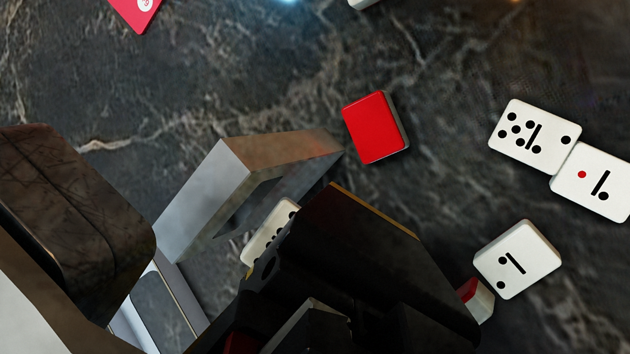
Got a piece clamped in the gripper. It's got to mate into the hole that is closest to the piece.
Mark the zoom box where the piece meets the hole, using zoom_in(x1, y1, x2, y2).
zoom_in(160, 130, 320, 290)
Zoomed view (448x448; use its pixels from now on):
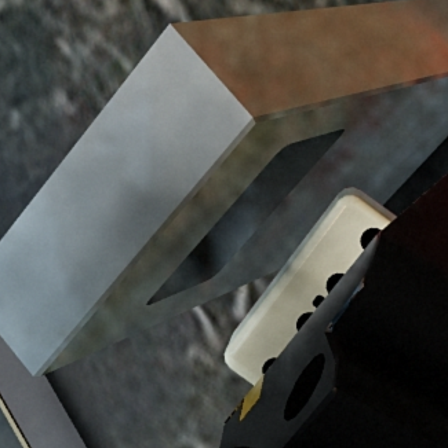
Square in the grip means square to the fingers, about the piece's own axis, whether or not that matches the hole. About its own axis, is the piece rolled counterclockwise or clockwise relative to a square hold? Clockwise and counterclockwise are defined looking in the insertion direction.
clockwise
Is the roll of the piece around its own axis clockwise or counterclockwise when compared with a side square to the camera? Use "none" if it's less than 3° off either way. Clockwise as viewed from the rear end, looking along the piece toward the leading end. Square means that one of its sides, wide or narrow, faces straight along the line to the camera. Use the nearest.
counterclockwise
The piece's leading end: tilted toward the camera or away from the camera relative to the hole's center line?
toward
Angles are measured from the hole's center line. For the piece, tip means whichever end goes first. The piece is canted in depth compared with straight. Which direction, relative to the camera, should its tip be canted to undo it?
Away from the camera
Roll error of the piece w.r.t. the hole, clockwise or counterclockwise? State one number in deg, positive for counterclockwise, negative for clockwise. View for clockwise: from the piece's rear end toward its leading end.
-22
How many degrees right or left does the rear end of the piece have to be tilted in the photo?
13° left.
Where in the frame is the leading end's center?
(284, 267)
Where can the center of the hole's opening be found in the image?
(246, 216)
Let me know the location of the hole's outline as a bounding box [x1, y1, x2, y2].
[141, 127, 348, 308]
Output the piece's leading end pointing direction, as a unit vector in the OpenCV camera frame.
[-0.80, -0.60, -0.08]
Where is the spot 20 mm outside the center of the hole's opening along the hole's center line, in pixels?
(339, 324)
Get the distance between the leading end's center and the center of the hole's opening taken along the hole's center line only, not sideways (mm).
9.0 mm
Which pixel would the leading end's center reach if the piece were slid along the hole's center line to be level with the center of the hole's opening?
(243, 219)
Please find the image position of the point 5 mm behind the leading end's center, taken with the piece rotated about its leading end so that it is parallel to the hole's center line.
(308, 293)
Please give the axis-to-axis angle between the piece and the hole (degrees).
19°
